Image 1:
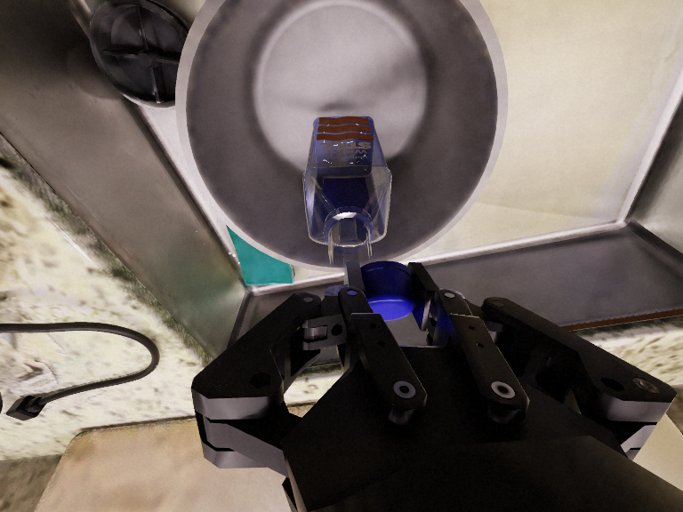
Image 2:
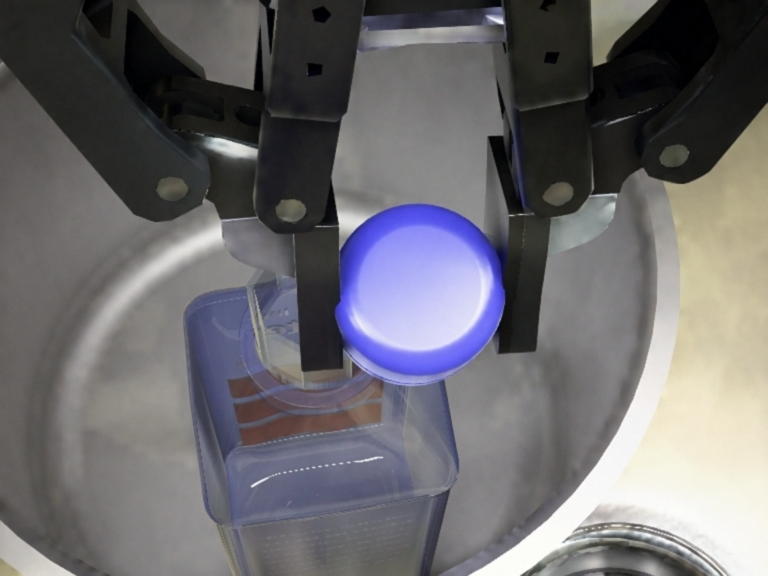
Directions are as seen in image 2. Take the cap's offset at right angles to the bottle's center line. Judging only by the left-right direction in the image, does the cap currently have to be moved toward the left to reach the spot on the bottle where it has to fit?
Yes

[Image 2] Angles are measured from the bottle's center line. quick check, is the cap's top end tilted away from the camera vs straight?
no

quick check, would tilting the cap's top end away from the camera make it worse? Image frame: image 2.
no

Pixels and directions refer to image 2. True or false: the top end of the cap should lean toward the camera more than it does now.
False

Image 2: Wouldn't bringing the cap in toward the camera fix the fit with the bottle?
No

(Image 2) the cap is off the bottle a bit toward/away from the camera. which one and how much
toward, 5 mm
